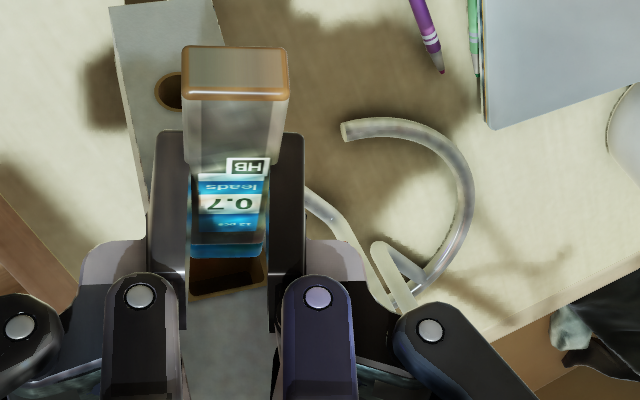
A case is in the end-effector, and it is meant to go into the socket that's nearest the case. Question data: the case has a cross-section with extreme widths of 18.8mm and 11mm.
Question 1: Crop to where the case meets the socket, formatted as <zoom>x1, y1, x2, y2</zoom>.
<zoom>110, 60, 420, 370</zoom>
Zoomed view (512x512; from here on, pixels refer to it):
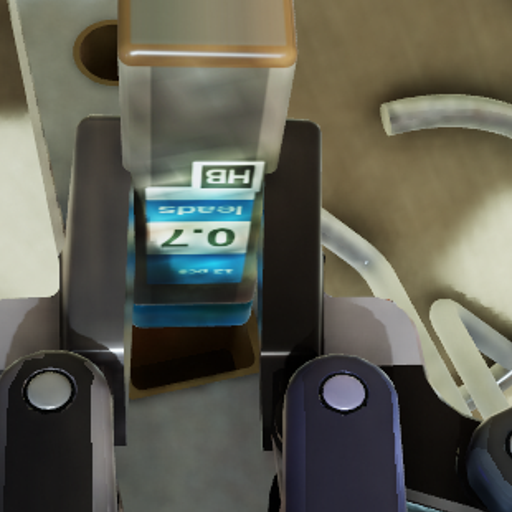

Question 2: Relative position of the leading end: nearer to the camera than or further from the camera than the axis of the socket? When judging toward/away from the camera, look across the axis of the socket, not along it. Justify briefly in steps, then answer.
Leading end at (189, 298), socket at (187, 342)
Gap along the axis ≈ 20.8 mm
Pushed straight in, it lands at (185, 350)
Its miss has a component of 8.3 px nearer to the camera
Scale that way ≈ 5.32 px/mm
Offset = 8.3 / 5.32 = 1.6 mm
=> nearer

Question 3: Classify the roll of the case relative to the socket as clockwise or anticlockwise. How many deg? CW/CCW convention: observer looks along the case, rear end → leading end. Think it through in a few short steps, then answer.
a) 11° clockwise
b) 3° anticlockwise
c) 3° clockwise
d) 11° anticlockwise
Across its leading end, its midline runs from (129, 299) to (248, 297)
Matched to the socket, that would run from (130, 310) to (246, 286)
So it's rolled about 11° clockwise
=> a

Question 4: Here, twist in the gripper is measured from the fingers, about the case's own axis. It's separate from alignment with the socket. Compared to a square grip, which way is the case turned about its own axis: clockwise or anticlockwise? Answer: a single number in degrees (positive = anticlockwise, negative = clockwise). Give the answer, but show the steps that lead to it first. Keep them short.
Across its leading end, its midline runs from (129, 299) to (248, 297)
Square in the fingers, that would run from (129, 297) to (248, 299)
So it's rolled about 2° anticlockwise
=> 2

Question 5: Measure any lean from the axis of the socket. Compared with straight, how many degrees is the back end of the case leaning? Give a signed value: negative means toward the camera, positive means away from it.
-2°

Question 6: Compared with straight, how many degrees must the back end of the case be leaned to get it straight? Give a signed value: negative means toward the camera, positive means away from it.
+2°
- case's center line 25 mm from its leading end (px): (194, 225)
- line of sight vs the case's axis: 24°
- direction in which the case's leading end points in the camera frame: [-0.14, 0.46, 0.88]
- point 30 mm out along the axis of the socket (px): (193, 262)
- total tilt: 2°
